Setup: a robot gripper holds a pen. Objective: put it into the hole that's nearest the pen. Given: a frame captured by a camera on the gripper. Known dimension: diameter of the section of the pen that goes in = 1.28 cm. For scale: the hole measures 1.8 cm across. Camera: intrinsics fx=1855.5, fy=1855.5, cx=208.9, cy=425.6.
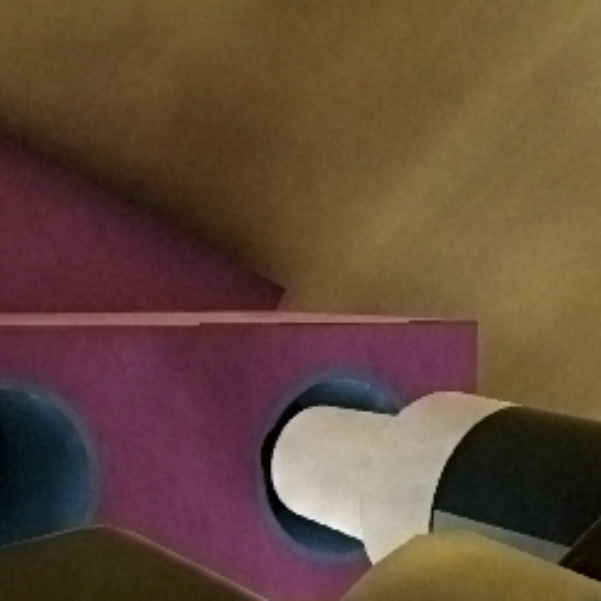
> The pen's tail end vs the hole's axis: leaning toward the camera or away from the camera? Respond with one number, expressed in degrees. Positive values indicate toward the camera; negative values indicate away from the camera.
-9

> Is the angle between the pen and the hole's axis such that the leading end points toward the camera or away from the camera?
Toward

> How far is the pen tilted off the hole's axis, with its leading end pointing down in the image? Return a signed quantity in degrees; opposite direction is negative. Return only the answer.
-4

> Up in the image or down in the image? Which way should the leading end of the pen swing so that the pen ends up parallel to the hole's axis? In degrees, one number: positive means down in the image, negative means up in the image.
4

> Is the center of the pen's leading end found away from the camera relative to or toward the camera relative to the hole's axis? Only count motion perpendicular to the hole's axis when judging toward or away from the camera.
Toward

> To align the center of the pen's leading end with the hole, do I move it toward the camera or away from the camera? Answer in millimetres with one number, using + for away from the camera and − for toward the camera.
12
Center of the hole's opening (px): (339, 466)
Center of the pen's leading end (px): (274, 449)
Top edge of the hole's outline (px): (354, 380)
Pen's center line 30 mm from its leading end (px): (499, 510)
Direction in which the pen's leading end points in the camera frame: [-0.60, -0.16, 0.79]
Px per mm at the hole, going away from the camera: 8.1
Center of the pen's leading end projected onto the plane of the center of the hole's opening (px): (240, 443)
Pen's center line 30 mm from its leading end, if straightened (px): (463, 482)
